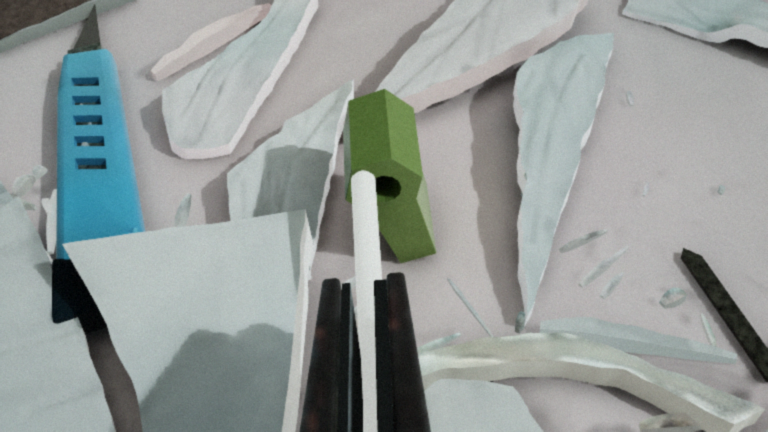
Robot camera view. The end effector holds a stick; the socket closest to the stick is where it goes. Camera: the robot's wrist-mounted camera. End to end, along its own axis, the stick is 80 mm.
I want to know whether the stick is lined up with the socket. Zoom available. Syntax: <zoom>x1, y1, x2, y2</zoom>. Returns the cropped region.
<zoom>230, 90, 440, 300</zoom>
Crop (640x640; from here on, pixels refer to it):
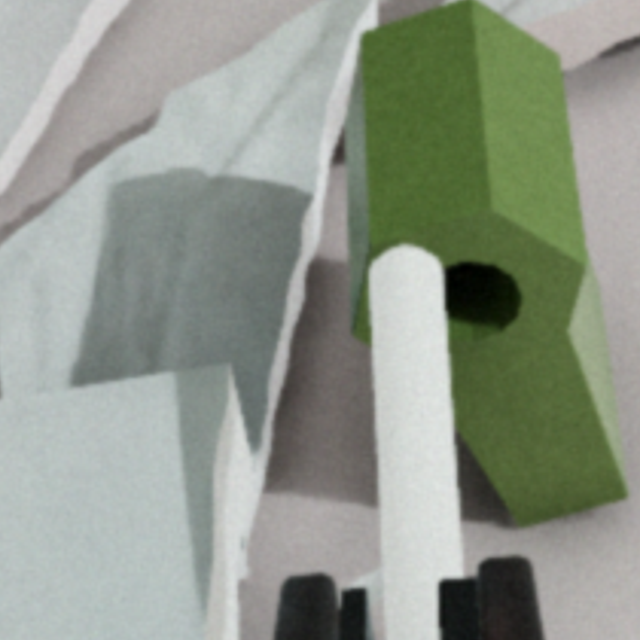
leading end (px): (404, 257)
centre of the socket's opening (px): (468, 302)
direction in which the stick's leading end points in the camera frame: [-0.06, -0.84, 0.53]
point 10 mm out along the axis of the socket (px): (474, 371)
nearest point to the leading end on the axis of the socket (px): (471, 341)
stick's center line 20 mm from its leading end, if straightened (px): (413, 406)
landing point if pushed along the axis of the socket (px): (402, 218)
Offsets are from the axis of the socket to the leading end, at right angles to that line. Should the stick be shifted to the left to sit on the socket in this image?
No
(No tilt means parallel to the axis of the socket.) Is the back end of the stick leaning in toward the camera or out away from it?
away
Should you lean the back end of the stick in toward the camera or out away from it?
toward
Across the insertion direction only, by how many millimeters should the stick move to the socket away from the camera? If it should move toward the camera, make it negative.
+11.6 mm
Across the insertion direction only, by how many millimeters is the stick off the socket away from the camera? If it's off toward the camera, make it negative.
-11.6 mm
